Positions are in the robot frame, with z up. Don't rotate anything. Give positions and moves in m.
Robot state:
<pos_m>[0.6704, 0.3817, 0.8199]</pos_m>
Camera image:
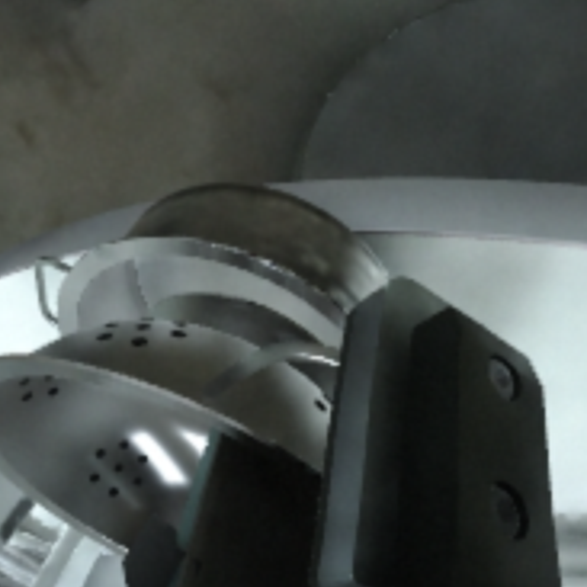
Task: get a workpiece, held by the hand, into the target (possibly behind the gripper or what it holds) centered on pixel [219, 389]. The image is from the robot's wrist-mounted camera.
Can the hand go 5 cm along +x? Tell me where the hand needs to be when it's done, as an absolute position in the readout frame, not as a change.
[0.7204, 0.3817, 0.8199]
